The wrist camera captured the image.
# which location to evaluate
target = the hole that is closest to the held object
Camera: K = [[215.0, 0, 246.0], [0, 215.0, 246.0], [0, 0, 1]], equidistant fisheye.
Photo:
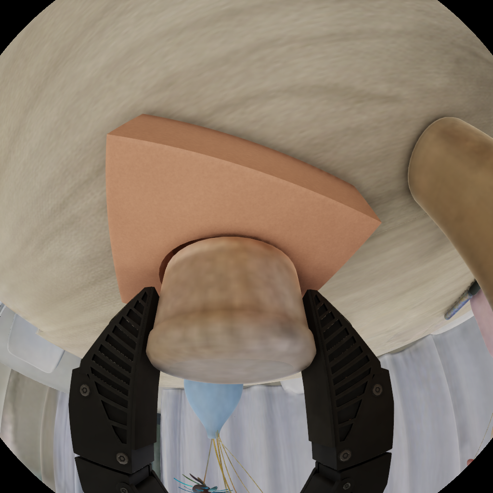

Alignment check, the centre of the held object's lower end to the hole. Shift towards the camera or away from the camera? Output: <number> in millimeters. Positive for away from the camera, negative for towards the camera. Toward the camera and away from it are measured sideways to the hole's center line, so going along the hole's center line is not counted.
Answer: +4

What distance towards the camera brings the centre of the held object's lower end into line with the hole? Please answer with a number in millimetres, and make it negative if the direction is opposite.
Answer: -4

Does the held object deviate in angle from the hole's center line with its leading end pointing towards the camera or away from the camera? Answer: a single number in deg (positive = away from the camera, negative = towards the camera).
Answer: +1

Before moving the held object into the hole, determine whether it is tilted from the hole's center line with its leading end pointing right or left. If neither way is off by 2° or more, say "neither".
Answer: neither

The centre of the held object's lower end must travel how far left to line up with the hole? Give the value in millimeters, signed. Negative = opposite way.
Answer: +3

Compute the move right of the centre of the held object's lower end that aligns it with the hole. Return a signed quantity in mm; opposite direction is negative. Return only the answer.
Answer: -3

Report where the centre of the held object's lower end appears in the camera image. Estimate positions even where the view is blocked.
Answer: (230, 284)

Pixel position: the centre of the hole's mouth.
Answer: (224, 285)

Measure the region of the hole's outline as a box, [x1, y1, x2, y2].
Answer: [159, 237, 290, 314]

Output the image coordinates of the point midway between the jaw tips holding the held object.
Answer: (230, 294)

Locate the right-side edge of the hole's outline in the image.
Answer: (288, 286)

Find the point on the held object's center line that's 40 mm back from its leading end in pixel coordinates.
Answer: (231, 365)

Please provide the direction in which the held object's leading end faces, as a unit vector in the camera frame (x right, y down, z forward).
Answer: [-0.04, -0.70, 0.72]

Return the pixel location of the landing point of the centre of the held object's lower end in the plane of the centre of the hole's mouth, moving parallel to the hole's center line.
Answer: (230, 281)

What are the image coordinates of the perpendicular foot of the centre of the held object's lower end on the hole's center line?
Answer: (224, 288)

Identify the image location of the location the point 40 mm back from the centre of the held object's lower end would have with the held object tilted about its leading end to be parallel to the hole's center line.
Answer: (230, 365)
